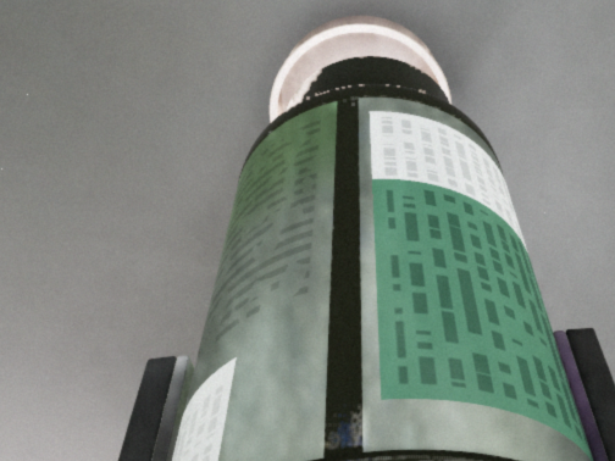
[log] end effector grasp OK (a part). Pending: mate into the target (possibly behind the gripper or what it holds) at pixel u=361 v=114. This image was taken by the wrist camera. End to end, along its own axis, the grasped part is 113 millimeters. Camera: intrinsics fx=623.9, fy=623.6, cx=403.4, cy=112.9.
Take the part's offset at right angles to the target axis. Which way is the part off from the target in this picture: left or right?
right
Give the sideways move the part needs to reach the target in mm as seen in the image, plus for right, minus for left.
-2.3 mm
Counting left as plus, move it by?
2.3 mm
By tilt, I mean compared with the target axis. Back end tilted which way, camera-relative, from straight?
Away from the camera.
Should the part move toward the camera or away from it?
toward
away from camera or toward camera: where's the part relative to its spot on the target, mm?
away from camera, 2.0 mm
